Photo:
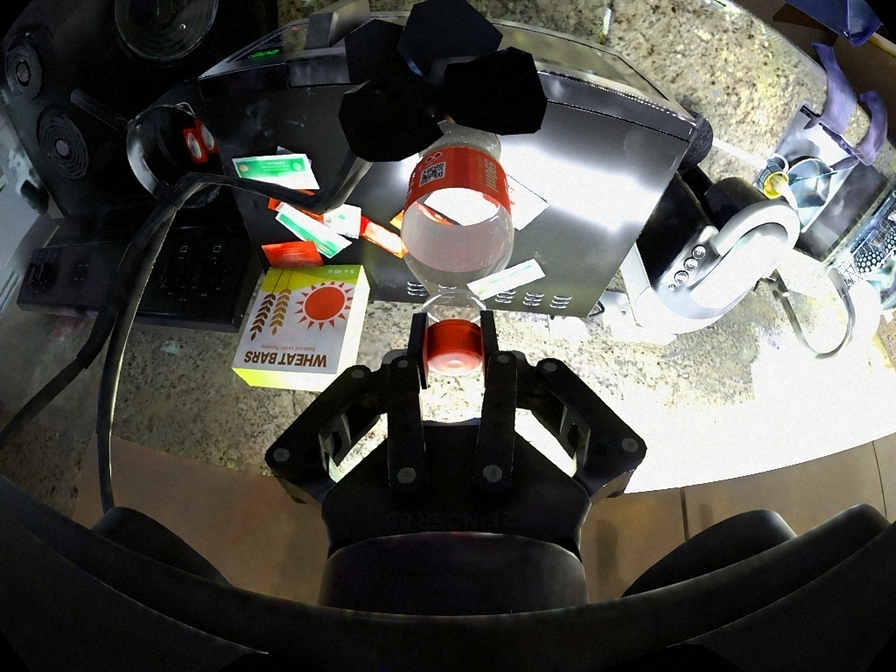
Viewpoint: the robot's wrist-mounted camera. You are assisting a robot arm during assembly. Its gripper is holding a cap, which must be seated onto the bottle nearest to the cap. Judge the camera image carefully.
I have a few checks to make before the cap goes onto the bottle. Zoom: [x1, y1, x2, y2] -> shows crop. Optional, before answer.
[390, 280, 500, 390]
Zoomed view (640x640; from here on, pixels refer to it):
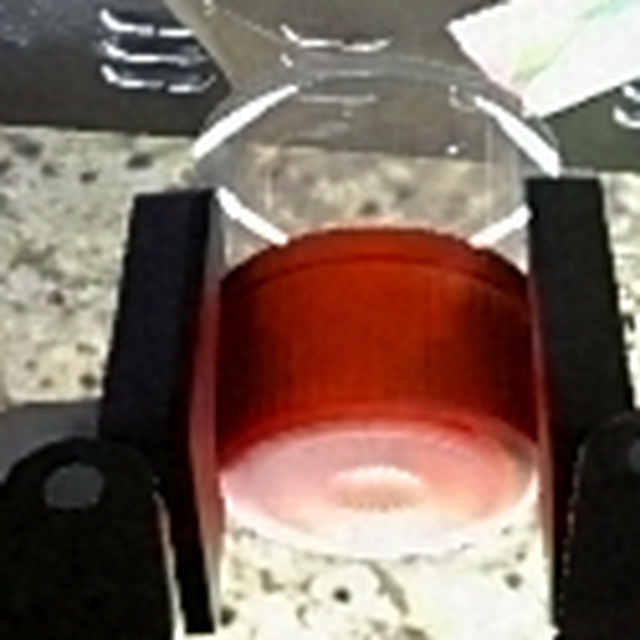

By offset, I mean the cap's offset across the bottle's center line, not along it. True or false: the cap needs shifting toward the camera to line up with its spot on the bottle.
True

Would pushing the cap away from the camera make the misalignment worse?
Yes
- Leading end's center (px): (376, 318)
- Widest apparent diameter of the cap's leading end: 335 px
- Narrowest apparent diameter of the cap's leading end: 175 px
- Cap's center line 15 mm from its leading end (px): (376, 469)
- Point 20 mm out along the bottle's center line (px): (371, 372)
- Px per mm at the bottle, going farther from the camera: 6.5
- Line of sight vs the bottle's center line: 54 degrees
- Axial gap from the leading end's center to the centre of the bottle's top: 13 mm
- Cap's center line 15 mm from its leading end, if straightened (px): (372, 468)
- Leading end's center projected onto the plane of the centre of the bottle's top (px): (379, 201)
